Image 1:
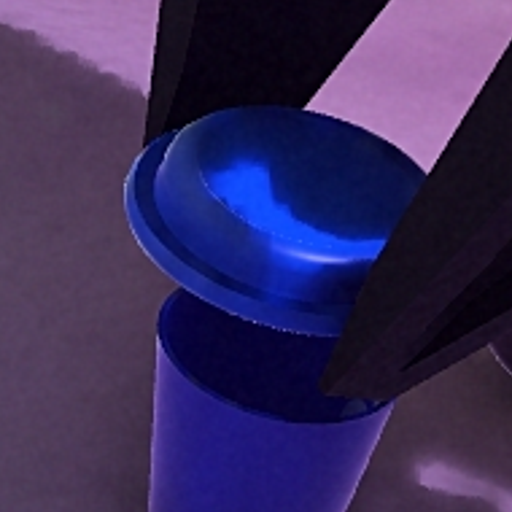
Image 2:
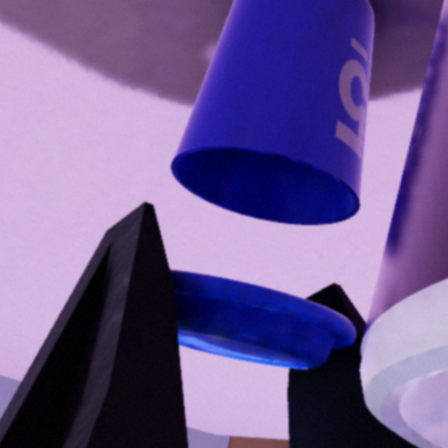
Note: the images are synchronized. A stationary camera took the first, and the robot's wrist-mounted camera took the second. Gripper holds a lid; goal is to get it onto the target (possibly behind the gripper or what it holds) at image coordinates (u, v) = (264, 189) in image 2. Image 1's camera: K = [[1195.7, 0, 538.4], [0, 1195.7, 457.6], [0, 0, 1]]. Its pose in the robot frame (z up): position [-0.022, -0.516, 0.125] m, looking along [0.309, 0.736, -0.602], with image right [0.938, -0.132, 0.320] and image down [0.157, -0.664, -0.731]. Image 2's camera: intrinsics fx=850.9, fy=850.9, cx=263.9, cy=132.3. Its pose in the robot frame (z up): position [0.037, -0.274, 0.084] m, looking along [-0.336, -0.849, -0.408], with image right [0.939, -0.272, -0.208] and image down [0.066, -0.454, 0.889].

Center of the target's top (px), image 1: (286, 341)
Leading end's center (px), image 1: (301, 230)
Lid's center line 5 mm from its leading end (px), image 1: (309, 193)
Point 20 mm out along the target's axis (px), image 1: (320, 203)
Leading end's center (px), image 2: (235, 301)
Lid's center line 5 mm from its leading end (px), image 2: (228, 333)
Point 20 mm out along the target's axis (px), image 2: (236, 311)
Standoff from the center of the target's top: 17.8 mm
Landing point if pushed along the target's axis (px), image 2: (260, 195)
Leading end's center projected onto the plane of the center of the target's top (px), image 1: (272, 354)

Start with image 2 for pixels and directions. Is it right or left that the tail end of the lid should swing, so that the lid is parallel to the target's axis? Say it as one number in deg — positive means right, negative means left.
0

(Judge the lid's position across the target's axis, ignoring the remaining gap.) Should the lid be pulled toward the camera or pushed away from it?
pulled

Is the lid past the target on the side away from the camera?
Yes

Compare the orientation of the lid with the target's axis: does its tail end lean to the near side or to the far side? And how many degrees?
Far side, 4°

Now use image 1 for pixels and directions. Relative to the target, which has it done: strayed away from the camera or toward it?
toward
